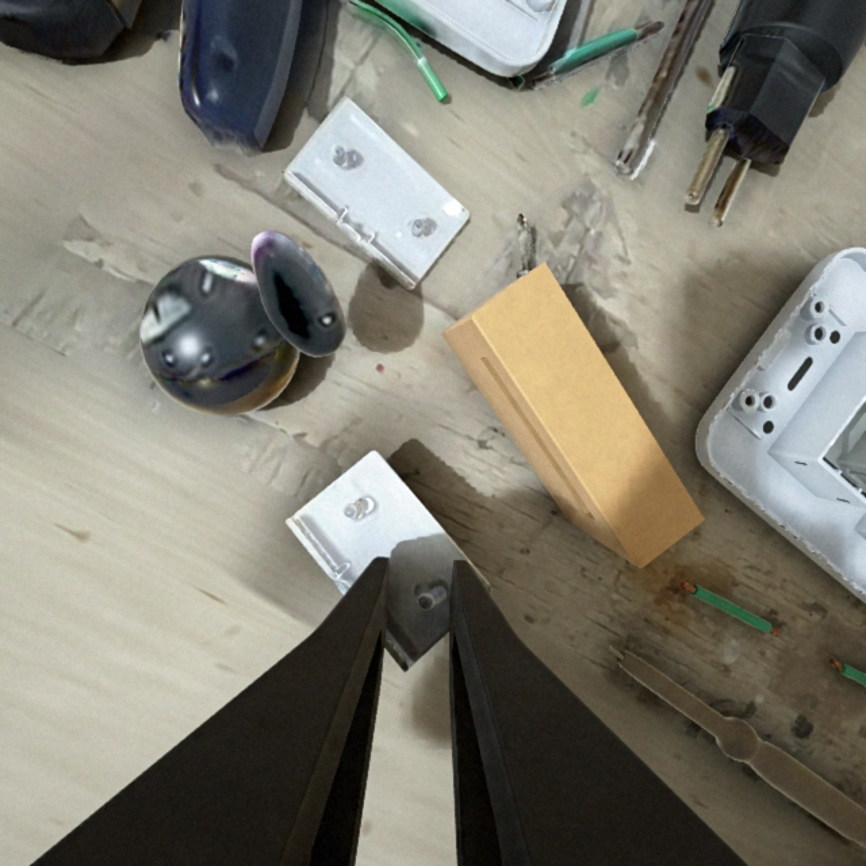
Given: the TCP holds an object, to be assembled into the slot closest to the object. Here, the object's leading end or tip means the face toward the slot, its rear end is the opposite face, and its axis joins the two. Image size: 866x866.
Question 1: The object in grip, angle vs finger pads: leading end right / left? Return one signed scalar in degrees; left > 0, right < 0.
-46.7
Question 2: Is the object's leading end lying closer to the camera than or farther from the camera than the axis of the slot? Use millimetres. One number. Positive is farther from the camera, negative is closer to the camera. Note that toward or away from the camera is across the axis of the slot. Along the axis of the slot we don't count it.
3.2
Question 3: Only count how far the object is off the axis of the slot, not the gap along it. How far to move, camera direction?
3.2 mm toward the camera.
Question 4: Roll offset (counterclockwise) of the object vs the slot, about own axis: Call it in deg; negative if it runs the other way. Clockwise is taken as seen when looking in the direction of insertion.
18.9
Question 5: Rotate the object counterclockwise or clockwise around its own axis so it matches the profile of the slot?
clockwise
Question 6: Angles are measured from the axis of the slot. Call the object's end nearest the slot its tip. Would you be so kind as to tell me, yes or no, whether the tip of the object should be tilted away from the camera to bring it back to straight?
No
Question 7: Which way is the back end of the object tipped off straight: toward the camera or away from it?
The back end is tipped toward the camera.
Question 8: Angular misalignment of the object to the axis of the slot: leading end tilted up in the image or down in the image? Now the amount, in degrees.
up, 4.4 degrees
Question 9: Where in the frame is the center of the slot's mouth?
(538, 440)
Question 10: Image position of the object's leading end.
(433, 517)
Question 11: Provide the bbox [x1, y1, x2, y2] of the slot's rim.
[480, 356, 596, 521]
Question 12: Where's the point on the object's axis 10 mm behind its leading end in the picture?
(400, 545)
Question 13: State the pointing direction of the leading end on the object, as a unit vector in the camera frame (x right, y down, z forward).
[0.76, -0.63, 0.17]
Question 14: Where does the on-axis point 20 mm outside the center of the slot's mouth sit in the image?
(470, 491)
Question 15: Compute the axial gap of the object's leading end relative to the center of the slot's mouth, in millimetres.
30.7 mm
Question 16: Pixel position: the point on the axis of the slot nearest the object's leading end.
(433, 518)
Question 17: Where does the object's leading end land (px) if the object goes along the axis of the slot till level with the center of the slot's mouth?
(535, 441)
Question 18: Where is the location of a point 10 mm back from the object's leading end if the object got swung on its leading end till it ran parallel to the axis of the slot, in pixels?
(399, 542)
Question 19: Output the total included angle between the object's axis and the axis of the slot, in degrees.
7.5 degrees
